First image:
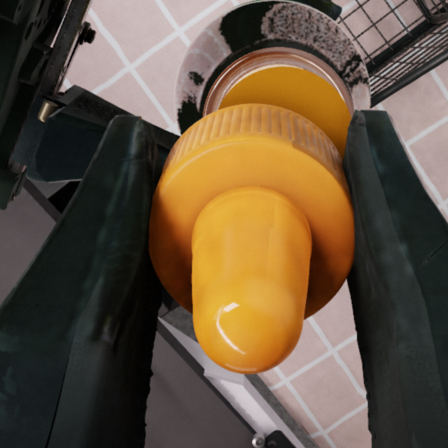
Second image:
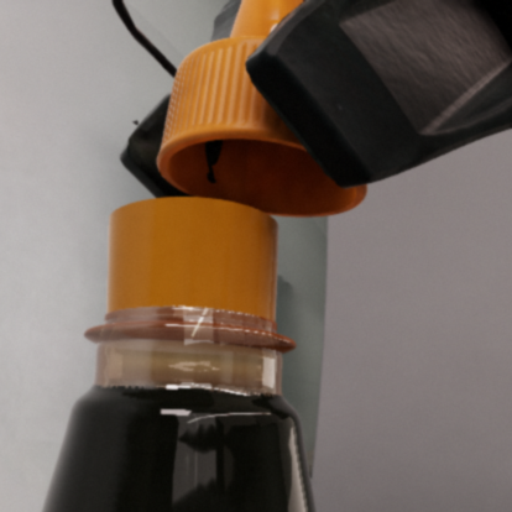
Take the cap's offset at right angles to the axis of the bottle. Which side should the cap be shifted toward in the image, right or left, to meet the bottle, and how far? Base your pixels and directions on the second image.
Left, 10.0 mm
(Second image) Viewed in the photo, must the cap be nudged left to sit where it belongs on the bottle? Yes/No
Yes
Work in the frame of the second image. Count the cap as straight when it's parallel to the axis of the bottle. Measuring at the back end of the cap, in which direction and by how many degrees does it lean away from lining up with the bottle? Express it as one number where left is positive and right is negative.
-5°
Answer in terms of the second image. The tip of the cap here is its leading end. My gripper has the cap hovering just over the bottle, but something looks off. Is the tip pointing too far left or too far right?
Too far left.
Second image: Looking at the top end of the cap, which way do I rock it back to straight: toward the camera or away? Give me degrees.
Toward the camera, 2°
